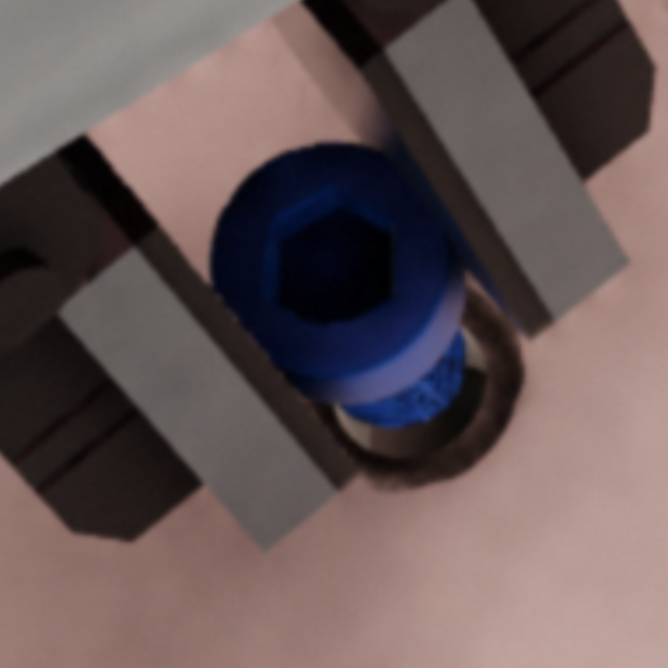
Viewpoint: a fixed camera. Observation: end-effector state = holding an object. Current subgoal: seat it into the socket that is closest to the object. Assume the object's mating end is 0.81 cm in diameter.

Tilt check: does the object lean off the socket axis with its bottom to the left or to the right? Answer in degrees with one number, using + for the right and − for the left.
-6
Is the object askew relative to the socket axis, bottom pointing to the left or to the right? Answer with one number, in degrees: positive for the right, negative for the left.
-6
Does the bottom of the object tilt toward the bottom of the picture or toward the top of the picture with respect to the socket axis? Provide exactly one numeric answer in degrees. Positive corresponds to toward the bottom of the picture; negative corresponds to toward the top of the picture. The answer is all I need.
-9
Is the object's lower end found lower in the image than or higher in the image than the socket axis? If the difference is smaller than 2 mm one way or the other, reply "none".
none
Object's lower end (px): x=392, y=357
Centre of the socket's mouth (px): x=408, y=382
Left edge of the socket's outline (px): x=330, y=388
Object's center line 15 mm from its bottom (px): x=359, y=306
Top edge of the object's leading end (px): x=391, y=284
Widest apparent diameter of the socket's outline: 158 px
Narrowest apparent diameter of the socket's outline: 146 px
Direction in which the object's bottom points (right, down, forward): [0.13, 0.17, 0.98]
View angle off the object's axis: 13°
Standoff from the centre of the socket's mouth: 3 mm
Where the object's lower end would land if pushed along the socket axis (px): x=406, y=377
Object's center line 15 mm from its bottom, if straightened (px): x=332, y=267
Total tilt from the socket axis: 10°
